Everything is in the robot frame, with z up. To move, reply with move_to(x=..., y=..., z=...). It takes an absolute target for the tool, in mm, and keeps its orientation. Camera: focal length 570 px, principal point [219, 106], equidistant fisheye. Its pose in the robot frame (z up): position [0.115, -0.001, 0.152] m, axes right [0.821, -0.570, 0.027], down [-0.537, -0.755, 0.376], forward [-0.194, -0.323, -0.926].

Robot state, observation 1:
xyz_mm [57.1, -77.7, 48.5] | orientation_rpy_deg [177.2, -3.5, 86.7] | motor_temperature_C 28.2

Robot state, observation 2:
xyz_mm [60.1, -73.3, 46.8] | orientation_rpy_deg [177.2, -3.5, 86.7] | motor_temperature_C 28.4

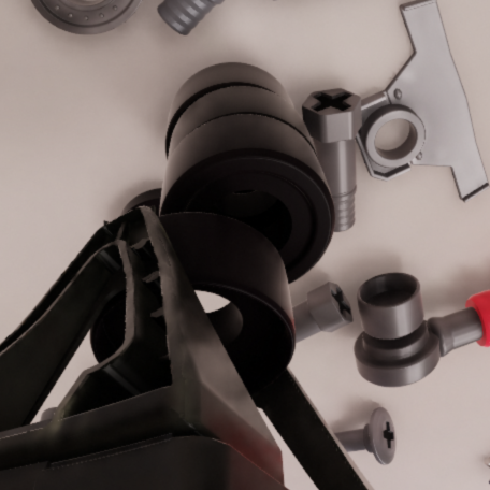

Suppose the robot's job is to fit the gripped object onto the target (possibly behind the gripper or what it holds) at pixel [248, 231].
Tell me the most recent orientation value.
[177.2, -3.5, 86.7]

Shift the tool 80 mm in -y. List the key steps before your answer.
Now at [60.1, -73.3, 46.8]
Move by [0.0, -80.0, 0.0]
x: 60.1 + 0.0 = 60.1
y: -73.3 - 80.0 = -153.3
z: 46.8 + 0.0 = 46.8
Final answer: move_to(x=60.1, y=-153.3, z=46.8)

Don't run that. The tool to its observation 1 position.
move_to(x=57.1, y=-77.7, z=48.5)
